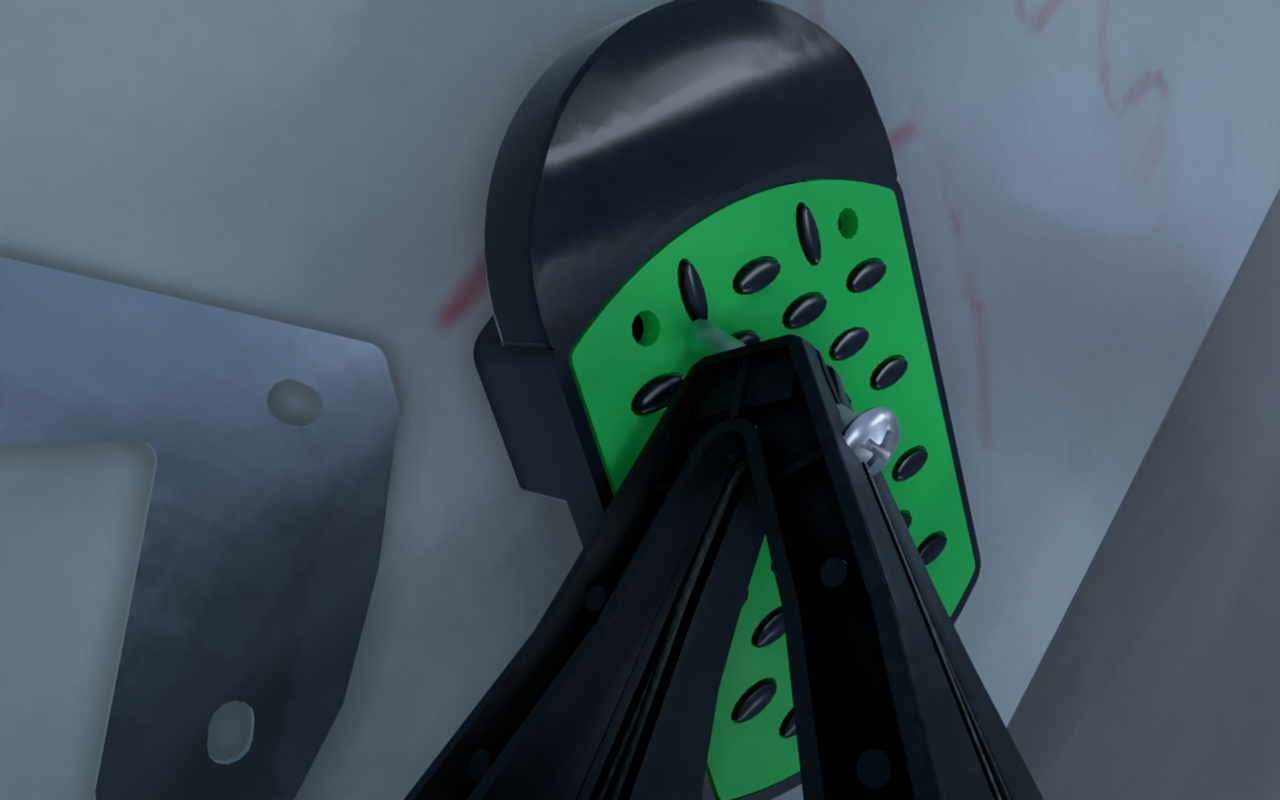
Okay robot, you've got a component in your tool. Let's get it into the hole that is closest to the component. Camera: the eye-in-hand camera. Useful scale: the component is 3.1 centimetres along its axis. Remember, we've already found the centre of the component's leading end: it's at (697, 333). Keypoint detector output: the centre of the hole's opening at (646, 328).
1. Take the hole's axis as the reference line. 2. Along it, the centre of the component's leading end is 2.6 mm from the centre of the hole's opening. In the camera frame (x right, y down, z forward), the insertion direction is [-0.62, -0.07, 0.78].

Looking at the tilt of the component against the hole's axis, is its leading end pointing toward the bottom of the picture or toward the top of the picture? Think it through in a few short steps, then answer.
Leading end at (697, 333)
30 mm back along its center line: (871, 446)
If it were straight, that would be at (902, 339)
The difference has a component of 107.8 px toward the bottom of the picture
At about 10.28 px/mm, that's 107.8 / 10.28 = 10.5 mm
Its rear end leans asin(10.5 / 30) = 20° that way, so its leading end points toward the top of the picture
Answer: Up

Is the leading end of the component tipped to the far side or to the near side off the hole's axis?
Far side

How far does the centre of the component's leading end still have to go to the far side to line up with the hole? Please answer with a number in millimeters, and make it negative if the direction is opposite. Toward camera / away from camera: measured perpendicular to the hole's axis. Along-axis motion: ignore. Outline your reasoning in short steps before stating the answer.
Leading end at (697, 333), hole at (646, 328)
Gap along the axis ≈ 2.6 mm
Pushed straight in, it lands at (682, 333)
Its miss has a component of 36.8 px to the far side
Scale that way ≈ 6.41 px/mm
Offset = 36.8 / 6.41 = 5.7 mm
Answer: -5.7
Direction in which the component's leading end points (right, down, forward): [-0.53, -0.42, 0.74]
